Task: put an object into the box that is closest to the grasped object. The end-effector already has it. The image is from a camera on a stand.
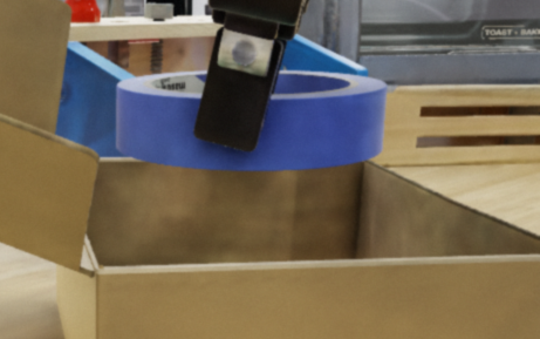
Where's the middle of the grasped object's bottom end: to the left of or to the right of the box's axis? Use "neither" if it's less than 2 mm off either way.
left
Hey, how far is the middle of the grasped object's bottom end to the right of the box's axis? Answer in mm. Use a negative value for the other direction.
-5.6
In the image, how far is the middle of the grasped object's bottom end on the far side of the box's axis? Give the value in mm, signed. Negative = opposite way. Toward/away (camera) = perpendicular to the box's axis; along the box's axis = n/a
24.5
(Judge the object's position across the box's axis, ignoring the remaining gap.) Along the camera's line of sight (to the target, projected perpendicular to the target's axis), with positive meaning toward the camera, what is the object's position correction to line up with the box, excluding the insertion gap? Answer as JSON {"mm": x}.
{"mm": 24.5}
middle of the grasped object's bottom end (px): (247, 145)
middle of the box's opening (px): (257, 201)
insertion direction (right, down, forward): [-0.02, 0.95, 0.30]
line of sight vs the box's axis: 77.1°
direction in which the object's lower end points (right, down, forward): [0.02, 0.95, 0.30]
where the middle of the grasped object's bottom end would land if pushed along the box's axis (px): (244, 186)
